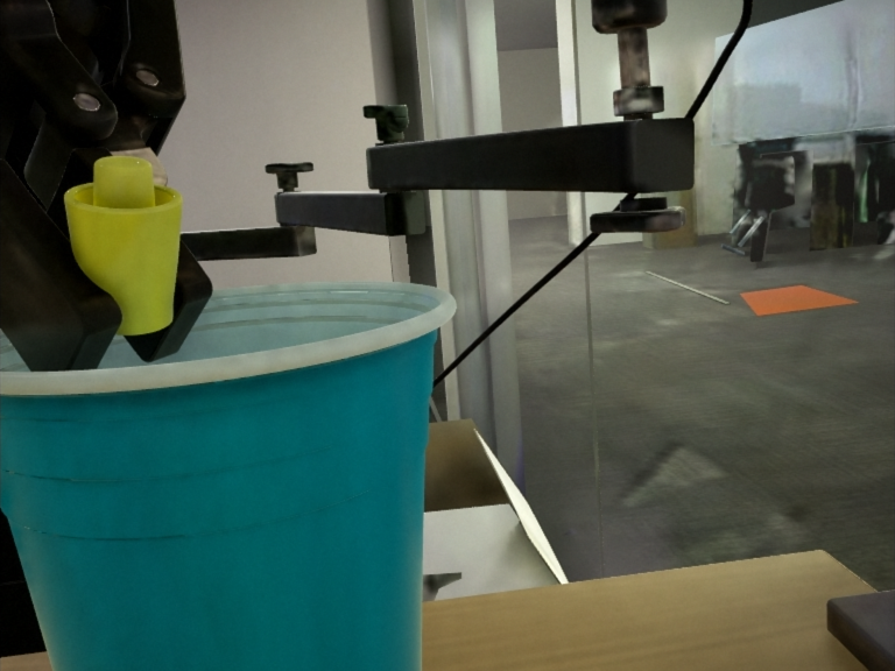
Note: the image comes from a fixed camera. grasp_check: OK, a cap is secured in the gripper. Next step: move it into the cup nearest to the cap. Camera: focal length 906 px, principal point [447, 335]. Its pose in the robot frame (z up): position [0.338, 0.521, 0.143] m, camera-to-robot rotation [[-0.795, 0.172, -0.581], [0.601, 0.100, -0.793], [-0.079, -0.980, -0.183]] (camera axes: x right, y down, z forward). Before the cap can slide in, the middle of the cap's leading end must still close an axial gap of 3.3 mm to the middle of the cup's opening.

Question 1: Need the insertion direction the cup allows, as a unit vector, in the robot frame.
[0.00, 0.00, -1.00]
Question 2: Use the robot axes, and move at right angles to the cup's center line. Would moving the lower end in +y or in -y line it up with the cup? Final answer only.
-y
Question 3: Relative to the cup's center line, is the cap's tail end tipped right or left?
Right
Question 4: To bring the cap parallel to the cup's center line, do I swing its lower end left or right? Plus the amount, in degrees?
Right, 5.8°
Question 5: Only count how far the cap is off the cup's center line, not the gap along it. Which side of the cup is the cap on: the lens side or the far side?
the lens side
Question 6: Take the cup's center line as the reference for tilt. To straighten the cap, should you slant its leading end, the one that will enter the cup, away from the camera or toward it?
toward
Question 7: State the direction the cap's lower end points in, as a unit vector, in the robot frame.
[0.01, -0.28, -0.96]
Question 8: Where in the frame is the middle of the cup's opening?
[207, 316]
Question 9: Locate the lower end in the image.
[129, 318]
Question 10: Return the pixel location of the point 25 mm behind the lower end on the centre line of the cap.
[123, 179]
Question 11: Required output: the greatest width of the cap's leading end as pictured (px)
89 px
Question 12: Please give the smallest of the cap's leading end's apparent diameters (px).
33 px
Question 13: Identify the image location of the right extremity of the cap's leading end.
[173, 317]
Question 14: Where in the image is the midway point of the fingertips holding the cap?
[137, 339]
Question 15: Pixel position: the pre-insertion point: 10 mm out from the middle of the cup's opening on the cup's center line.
[200, 265]
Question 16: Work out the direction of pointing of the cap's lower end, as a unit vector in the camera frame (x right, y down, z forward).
[-0.10, 0.91, 0.40]
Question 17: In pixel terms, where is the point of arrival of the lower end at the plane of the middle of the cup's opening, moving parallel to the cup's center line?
[131, 336]
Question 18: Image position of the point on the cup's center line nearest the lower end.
[205, 300]
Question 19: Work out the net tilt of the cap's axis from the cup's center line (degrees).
16.5°
